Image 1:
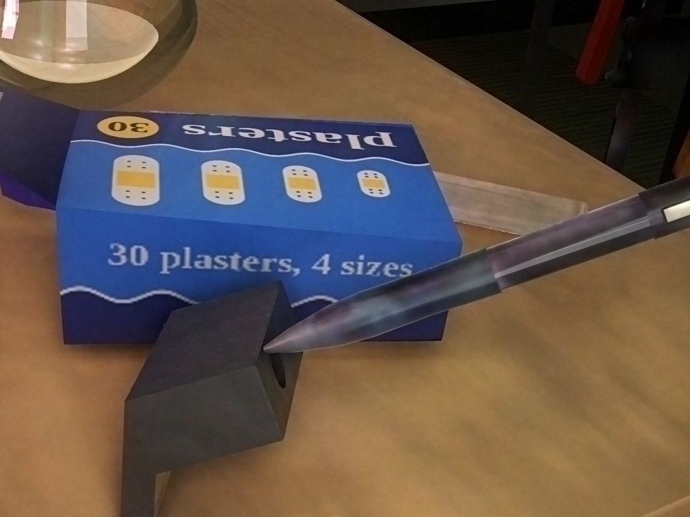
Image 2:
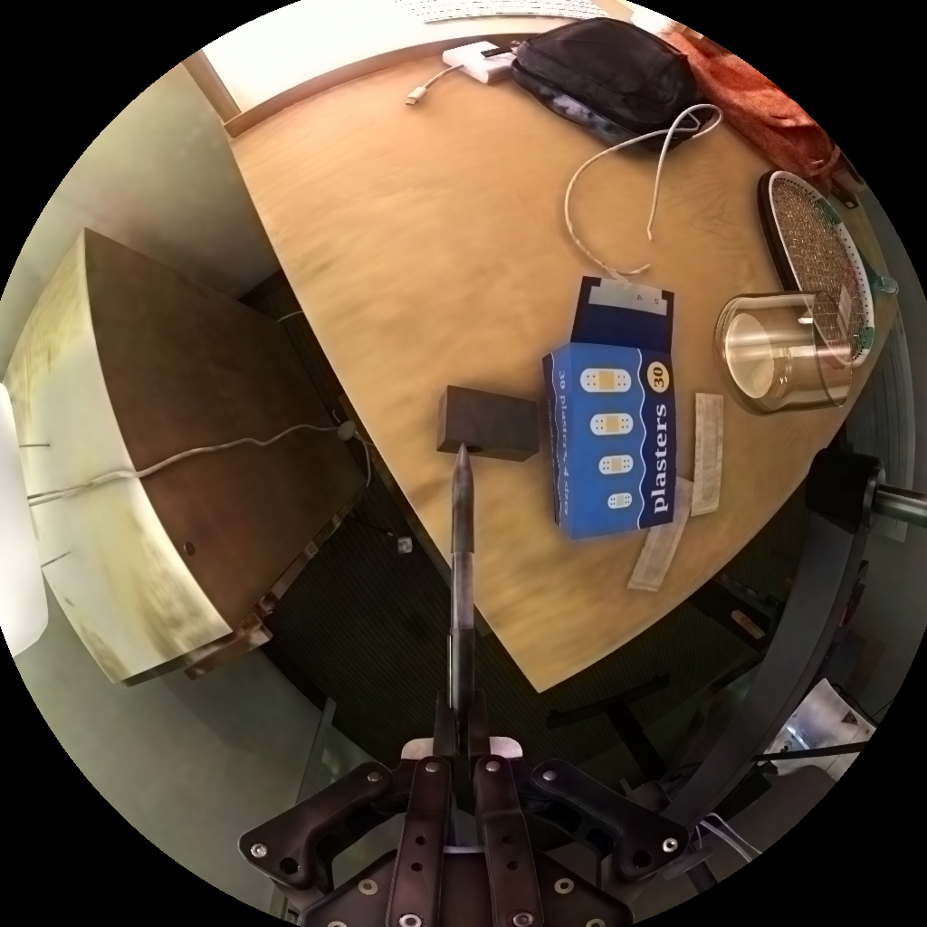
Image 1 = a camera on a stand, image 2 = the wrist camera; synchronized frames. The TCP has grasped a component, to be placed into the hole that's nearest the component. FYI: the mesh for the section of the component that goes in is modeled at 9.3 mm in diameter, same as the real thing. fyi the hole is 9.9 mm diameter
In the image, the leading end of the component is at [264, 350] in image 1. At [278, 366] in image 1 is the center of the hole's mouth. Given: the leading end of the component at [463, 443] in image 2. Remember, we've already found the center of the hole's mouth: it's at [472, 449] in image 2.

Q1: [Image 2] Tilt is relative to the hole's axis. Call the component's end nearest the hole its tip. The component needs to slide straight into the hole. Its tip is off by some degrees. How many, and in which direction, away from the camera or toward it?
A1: 4 degrees, away from the camera.

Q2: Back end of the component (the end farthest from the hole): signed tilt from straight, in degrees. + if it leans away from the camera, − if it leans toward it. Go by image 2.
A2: -4°

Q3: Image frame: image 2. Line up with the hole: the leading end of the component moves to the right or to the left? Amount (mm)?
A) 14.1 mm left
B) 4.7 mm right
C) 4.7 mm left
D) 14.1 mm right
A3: B

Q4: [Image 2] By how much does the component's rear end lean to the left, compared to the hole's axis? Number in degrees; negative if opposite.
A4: -1

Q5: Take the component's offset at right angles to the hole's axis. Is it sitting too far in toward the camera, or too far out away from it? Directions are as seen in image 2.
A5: Too far in toward the camera
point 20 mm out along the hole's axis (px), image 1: [365, 342]
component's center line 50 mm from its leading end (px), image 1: [491, 270]
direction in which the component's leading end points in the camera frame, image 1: [-0.93, 0.33, 0.18]
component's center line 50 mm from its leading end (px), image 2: [462, 552]
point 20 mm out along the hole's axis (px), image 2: [472, 489]
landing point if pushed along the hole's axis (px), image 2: [463, 442]
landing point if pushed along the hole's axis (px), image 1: [262, 350]

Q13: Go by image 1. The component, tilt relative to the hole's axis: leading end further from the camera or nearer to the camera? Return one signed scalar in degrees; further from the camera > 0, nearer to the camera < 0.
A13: +1

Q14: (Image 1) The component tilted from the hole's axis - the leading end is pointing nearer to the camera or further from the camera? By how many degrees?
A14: further, 1°
